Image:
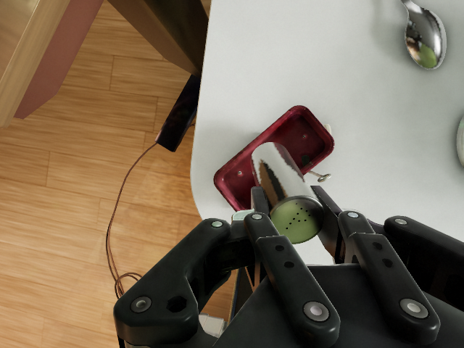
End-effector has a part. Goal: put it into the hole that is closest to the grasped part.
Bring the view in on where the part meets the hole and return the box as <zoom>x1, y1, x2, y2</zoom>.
<zoom>180, 40, 380, 240</zoom>
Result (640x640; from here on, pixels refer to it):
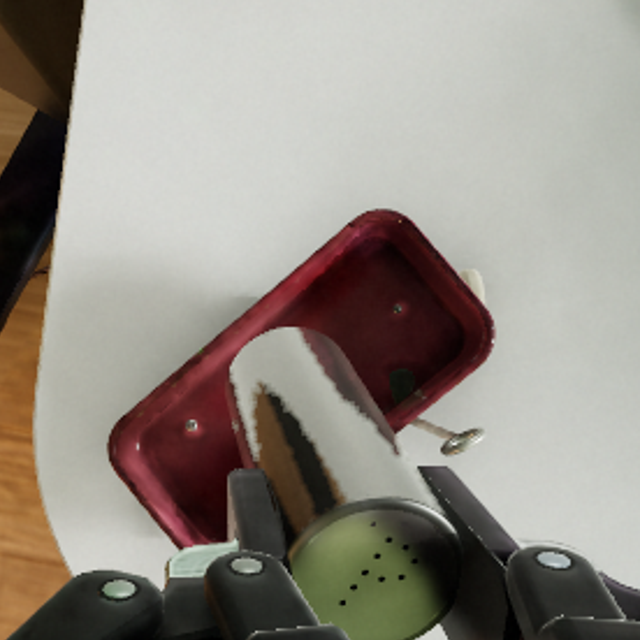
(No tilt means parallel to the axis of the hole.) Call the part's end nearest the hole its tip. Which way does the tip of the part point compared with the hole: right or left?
Left
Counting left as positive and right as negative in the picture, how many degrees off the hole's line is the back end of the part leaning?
-11°
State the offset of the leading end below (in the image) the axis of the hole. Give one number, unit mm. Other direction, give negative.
-1.7
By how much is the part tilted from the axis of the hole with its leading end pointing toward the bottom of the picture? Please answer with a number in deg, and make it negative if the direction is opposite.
-24
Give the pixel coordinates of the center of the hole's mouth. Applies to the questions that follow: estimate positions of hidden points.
(294,393)
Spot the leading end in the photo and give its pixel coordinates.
(287,385)
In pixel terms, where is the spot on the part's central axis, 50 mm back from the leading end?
(331,486)
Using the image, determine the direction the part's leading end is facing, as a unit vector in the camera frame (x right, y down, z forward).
[-0.05, -0.44, 0.90]
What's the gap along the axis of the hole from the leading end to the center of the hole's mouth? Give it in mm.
Can't tell exactly from nearly end-on: probably 4 to 28 mm. A side view would settle it.
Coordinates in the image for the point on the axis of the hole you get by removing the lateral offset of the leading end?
(293,392)
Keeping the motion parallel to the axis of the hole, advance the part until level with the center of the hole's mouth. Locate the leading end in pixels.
(288,386)
